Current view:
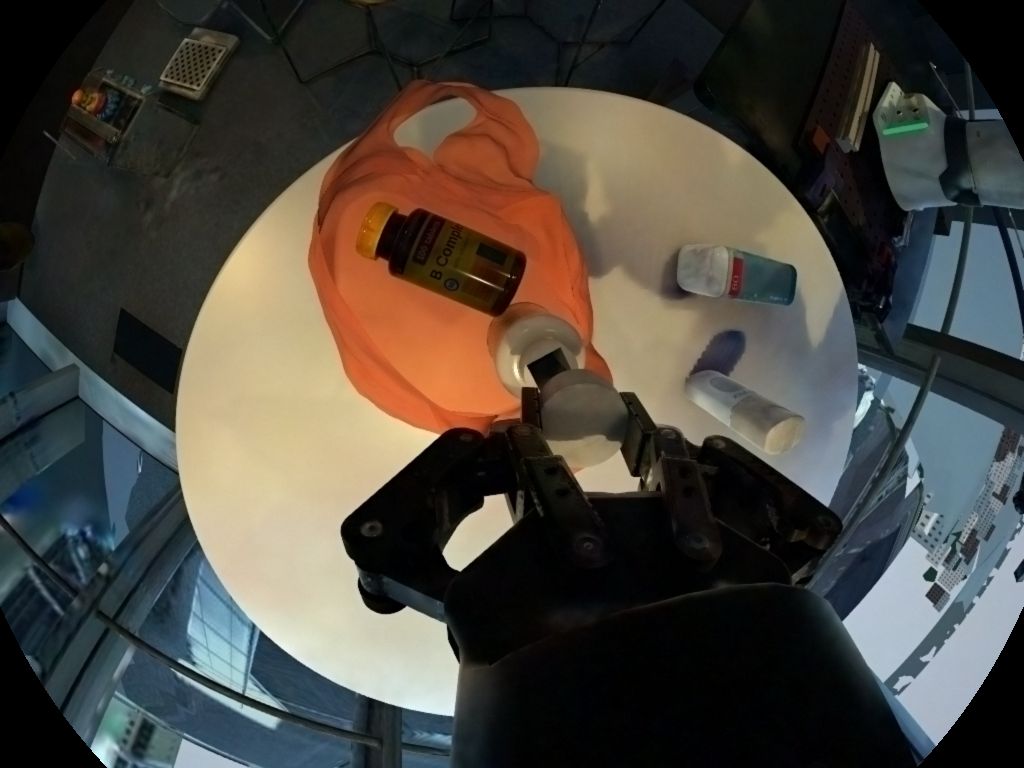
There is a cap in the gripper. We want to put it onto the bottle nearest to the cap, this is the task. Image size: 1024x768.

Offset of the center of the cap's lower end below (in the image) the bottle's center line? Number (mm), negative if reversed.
3.9
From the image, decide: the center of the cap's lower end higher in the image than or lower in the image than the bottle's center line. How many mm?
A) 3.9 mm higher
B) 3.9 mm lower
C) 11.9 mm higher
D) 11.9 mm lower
B
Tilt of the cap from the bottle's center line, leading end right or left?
Right
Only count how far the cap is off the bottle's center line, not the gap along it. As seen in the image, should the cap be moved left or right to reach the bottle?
Left
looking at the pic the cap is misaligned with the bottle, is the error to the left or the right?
to the right
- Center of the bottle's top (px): [551, 372]
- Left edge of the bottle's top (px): [523, 373]
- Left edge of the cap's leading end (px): [535, 408]
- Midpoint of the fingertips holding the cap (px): [576, 409]
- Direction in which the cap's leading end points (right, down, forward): [0.02, -0.38, 0.93]
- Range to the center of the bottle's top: 21.2 cm
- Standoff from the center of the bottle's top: 43.2 mm
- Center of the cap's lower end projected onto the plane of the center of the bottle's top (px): [553, 378]
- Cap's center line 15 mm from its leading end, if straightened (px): [588, 422]
